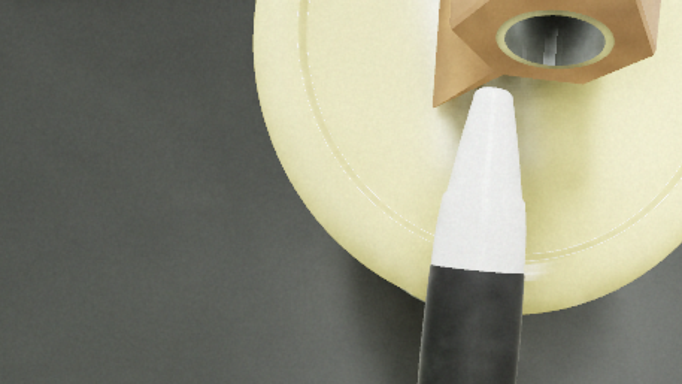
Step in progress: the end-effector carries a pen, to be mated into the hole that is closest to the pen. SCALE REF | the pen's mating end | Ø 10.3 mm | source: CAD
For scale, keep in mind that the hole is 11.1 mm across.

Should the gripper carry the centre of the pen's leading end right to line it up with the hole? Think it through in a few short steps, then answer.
Leading end at (494, 92), hole at (554, 42)
Gap along the axis ≈ 6.9 mm
Pushed straight in, it lands at (499, 25)
Its miss has a component of 56.4 px left
Scale that way ≈ 9.27 px/mm
Offset = 56.4 / 9.27 = 6.1 mm
Answer: yes
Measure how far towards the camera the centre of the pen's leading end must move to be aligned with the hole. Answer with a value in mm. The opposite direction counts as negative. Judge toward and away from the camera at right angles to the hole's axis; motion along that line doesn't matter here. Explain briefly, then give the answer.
Leading end at (494, 92), hole at (554, 42)
Gap along the axis ≈ 6.9 mm
Pushed straight in, it lands at (499, 25)
Its miss has a component of 12.6 px towards the camera
Scale that way ≈ 4.72 px/mm
Offset = 12.6 / 4.72 = 2.7 mm
Answer: -2.7
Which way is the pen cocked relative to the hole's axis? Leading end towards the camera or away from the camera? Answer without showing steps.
towards
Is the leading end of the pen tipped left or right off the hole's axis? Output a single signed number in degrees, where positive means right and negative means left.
1
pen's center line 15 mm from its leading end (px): (480, 235)
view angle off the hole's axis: 64 deg
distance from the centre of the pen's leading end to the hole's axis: 6.6 mm
